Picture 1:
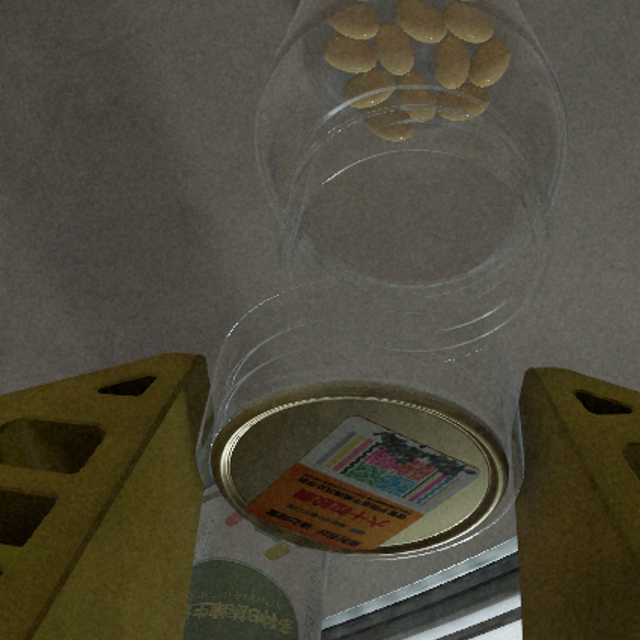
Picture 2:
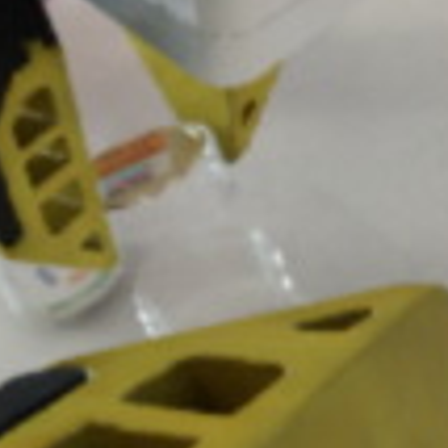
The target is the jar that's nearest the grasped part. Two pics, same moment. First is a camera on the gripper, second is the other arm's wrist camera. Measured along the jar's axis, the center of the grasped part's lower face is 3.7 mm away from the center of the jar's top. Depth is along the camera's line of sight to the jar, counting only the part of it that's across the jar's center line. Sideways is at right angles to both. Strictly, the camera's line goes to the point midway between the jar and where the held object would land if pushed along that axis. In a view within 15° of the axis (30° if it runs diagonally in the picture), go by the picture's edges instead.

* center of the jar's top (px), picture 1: (414, 262)
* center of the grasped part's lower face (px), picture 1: (365, 390)
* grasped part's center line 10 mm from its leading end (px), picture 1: (360, 451)
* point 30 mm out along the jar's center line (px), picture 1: (416, 447)
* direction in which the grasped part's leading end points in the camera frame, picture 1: [0.08, -0.53, 0.84]
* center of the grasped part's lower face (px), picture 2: (162, 221)
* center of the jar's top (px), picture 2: (201, 267)
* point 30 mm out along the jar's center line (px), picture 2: (153, 150)
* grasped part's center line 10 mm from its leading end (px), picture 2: (144, 184)
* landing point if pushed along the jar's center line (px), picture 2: (168, 234)
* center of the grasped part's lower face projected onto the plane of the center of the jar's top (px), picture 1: (366, 371)
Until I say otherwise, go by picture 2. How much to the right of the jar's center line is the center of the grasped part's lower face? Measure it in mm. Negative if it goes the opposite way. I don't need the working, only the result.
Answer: -4.2
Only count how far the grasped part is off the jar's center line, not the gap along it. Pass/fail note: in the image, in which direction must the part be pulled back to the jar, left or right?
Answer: Right
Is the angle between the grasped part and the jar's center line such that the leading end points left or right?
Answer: right
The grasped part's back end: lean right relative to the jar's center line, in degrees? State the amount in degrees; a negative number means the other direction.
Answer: -2
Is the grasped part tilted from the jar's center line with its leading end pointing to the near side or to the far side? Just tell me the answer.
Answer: near side
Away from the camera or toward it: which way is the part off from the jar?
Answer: away
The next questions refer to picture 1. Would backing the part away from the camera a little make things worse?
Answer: Yes
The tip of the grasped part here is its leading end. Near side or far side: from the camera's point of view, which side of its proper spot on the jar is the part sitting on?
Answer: Far side
